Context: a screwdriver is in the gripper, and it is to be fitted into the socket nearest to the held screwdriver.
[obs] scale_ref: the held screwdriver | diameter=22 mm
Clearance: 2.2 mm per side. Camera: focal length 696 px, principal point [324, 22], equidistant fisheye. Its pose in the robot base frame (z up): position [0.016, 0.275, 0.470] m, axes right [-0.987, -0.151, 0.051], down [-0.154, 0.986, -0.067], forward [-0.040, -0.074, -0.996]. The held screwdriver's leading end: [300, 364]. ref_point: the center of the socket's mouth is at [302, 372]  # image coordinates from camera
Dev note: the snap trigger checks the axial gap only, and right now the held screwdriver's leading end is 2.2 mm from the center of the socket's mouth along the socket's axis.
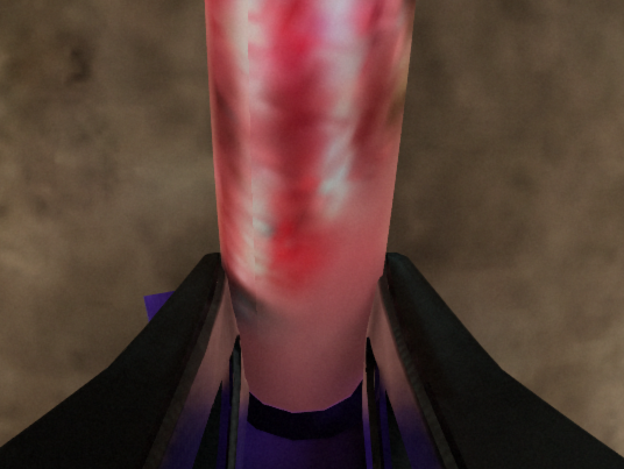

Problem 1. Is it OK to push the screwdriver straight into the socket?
Yes. It's lined up and straight, so push it straight in.
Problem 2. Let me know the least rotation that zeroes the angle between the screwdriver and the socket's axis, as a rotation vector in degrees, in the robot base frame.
[1, 0, -1]
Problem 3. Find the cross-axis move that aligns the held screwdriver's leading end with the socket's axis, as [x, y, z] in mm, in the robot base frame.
[-0.4, 0.0, 0.1]
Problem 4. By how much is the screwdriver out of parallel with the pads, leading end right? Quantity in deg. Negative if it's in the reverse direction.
-2
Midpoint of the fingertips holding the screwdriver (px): [299, 290]
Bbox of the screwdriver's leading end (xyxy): [236, 316, 363, 416]
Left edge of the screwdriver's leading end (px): [236, 360]
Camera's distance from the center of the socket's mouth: 11.7 cm
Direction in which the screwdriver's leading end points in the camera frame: [-0.04, 0.89, 0.46]
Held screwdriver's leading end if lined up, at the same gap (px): [303, 365]
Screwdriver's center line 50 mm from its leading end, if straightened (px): [315, 106]
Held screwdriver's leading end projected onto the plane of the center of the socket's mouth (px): [300, 371]
